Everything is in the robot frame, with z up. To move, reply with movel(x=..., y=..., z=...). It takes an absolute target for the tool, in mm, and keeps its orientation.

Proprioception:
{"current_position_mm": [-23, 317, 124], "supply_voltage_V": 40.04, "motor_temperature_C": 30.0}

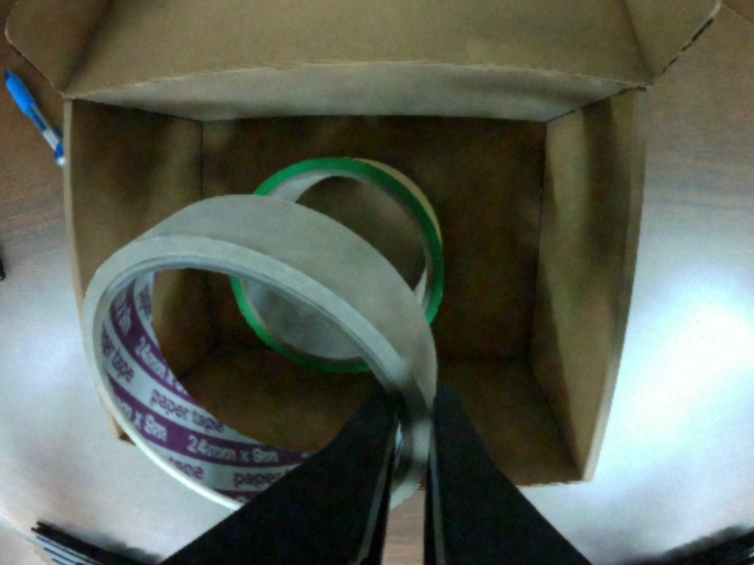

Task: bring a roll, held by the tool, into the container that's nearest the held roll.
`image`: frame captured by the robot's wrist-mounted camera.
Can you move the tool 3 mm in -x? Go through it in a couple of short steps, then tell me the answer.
Now at [-23, 317, 124]
Move by [-3, 0, 0]
x: -23 - 3 = -26
y: 317 + 0 = 317
z: 124 + 0 = 124
Answer: movel(x=-26, y=317, z=124)
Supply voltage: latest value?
40.04 V
